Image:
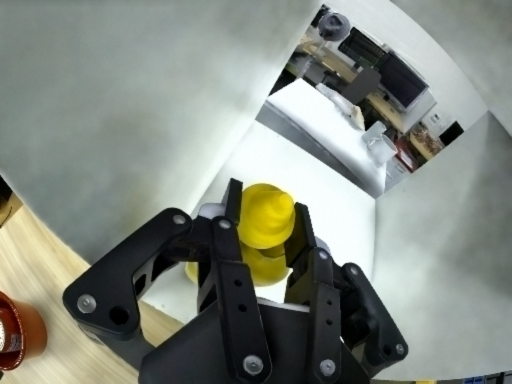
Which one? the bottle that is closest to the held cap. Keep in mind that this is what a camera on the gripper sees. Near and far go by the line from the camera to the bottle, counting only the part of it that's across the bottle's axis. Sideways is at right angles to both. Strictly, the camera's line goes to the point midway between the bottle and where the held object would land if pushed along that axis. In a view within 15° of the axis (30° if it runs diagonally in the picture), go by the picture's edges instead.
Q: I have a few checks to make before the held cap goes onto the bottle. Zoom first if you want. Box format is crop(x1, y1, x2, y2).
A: crop(180, 140, 310, 270)
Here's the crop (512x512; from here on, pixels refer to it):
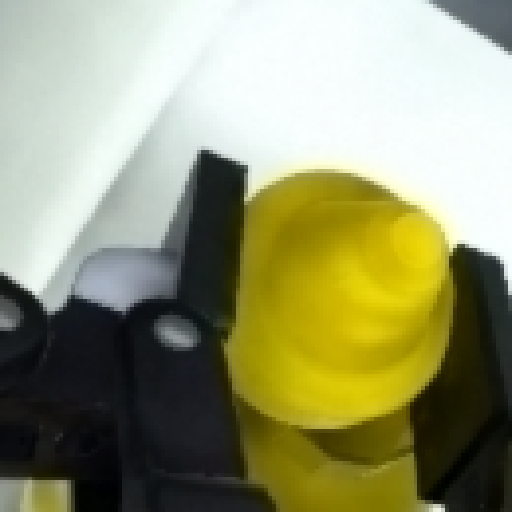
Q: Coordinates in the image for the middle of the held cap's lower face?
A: [316, 308]
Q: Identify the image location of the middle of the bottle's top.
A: [359, 375]
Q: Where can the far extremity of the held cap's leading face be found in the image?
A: [396, 243]
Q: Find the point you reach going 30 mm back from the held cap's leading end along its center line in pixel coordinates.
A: [400, 251]
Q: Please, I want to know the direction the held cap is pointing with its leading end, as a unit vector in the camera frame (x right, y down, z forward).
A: [-0.34, 0.34, 0.88]
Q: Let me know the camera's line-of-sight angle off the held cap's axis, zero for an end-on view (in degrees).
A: 26°
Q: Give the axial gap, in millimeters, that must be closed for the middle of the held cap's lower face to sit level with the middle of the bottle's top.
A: 11.8 mm
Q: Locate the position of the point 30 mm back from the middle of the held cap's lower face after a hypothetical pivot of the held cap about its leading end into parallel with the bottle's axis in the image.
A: [407, 216]
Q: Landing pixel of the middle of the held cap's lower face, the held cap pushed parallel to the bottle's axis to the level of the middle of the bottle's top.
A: [288, 336]
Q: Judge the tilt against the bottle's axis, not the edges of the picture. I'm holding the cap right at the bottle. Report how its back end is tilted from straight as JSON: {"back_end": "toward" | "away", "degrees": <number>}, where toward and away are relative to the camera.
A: {"back_end": "toward", "degrees": 9}
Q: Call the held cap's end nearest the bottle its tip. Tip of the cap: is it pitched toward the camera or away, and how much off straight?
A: Away, 9°
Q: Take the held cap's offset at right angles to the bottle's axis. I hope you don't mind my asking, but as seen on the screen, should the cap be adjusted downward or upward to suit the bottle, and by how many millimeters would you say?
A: Downward, 13.0 mm
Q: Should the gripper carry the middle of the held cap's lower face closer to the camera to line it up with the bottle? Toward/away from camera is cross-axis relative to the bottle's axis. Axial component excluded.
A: No
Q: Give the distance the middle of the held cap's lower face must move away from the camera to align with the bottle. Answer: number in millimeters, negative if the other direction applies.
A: 5.7
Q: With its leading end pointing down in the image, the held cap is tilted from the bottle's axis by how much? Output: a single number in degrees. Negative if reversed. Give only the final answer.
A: -6
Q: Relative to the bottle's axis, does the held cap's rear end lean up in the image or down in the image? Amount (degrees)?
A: Down, 6°
